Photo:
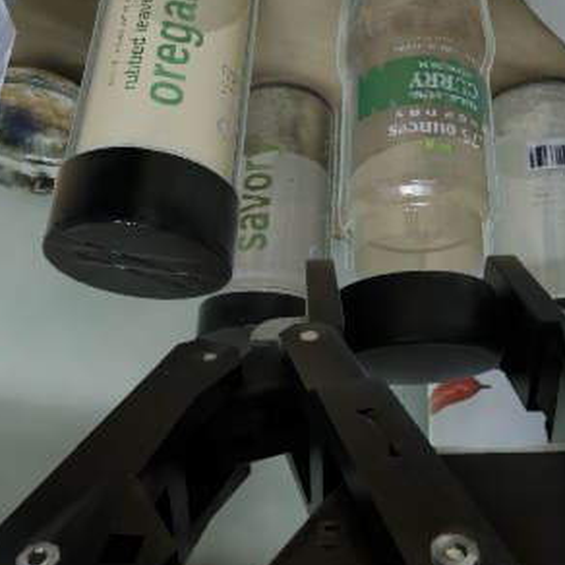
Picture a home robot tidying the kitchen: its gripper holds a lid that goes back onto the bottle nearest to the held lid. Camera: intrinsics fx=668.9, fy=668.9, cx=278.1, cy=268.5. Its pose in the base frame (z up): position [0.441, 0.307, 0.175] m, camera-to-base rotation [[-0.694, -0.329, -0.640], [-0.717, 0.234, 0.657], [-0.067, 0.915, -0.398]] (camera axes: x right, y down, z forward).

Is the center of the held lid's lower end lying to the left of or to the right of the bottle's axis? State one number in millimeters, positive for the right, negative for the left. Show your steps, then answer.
Leading end at (410, 301), bottle at (417, 266)
Gap along the axis ≈ 10.1 mm
Pushed straight on, it lands at (409, 264)
Its miss has a component of 8.0 px to the left
Scale that way ≈ 3.99 px/mm
Offset = 8.0 / 3.99 = 2.0 mm
=> -2.0
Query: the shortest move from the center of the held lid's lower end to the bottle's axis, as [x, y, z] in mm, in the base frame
[-2.3, -0.9, 0.0]
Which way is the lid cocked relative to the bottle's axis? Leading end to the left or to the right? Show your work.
Leading end at (410, 301)
10 mm back along its center line: (413, 339)
If it were straight, that would be at (410, 339)
The difference has a component of 2.8 px to the right
At about 4.19 px/mm, that's 2.8 / 4.19 = 0.7 mm
Its back end leans asin(0.7 / 10) = 4° that way, so its leading end points to the left
=> left
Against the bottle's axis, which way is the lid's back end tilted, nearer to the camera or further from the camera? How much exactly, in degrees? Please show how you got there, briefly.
Leading end at (410, 301)
10 mm back along its center line: (413, 339)
If it were straight, that would be at (410, 339)
The difference has a component of 0.2 px further from the camera
At about 1.27 px/mm, that's 0.2 / 1.27 = 0.2 mm
Its back end leans asin(0.2 / 10) = 1° that way, so its leading end points nearer to the camera
=> 1° further
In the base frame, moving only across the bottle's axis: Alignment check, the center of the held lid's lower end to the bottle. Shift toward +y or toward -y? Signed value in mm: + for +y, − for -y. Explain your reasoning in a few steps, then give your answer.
Move to the right ≈ 2.0 mm, along [-0.55, -0.84, 0.00]
Move further from the camera ≈ 1.5 mm, along [-0.84, 0.55, 0.00]
y: 2.0 × -0.84 + 1.5 × 0.55 = -0.9 mm
=> -0.9
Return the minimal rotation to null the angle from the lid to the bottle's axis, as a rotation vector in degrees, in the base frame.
[-3, 3, 0]
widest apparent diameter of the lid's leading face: 167 px
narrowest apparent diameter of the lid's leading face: 57 px
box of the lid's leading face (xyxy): [328, 269, 494, 327]
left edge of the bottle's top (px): (344, 267)
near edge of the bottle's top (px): (417, 233)
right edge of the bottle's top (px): (494, 265)
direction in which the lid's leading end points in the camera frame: [0.00, -0.92, 0.40]
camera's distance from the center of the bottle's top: 17.5 cm
